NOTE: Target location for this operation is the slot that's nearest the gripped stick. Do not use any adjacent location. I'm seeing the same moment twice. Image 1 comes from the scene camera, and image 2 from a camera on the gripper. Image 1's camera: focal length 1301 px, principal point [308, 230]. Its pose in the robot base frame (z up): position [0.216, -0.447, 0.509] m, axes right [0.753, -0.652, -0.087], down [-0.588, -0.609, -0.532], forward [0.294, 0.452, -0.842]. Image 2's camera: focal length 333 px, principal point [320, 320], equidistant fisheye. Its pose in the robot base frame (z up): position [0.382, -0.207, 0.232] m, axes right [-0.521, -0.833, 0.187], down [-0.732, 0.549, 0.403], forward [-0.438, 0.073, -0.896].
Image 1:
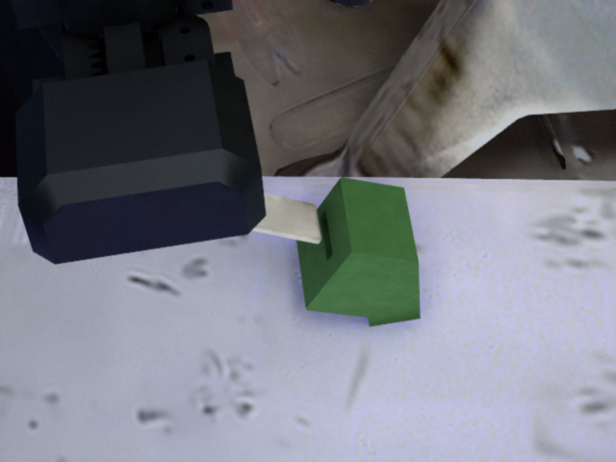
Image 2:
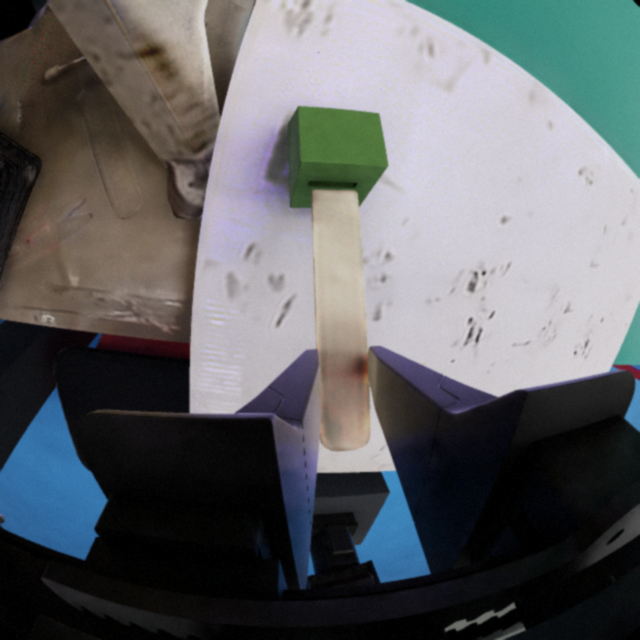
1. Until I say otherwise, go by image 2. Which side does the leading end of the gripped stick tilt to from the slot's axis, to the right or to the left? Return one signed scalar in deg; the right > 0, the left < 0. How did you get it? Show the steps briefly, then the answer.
Leading end at [334, 190]
50 mm back along its center line: [341, 318]
If it were straight, that would be at [343, 319]
The difference has a component of 2.6 px to the left
At about 2.85 px/mm, that's 2.6 / 2.85 = 0.9 mm
Its tail end leans asin(0.9 / 50) = 1° that way, so its leading end points to the right
Final answer: 1
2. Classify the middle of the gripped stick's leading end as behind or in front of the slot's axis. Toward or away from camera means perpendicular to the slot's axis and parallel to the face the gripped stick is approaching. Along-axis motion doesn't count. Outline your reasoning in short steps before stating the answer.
Image 2: leading end at [334, 190], slot at [332, 184]
Image 1: leading end at [318, 224], slot at [326, 235]
Let g be the gap along the axis, d the offset away from image 2's camera, and s the offset to the right in image 2
s ≈ 0.4 mm
In image 2 it looks 2.6 mm out along the axis: 0.88 g + 0.47 d = 2.6
In image 1 it looks -3.7 mm across the axis (down is positive): 0.77 d + 0.63 s = -3.7
Solving: g = 5.7 mm, d = -5.1 mm
Final answer: in front
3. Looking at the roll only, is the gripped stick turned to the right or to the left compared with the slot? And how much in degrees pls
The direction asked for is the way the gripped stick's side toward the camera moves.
left, 5 degrees
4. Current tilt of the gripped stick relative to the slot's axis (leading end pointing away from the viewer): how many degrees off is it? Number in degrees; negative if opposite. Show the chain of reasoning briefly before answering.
If it were straight, the gripped stick would be seen about 63° from end-on
It's seen about 60° from end-on
Its tail end leans 63 - 60 = 3° toward the viewer, so its leading end points away from the viewer
Final answer: 3
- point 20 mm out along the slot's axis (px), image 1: [277, 228]
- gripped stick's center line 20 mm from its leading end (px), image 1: [269, 213]
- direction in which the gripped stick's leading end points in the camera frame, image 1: [0.89, 0.18, 0.42]
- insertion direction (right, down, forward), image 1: [0.91, 0.13, 0.40]
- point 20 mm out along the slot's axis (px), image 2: [336, 229]
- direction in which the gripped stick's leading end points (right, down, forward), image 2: [-0.04, -0.99, 0.14]
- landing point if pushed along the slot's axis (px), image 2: [333, 178]
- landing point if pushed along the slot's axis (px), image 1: [331, 226]
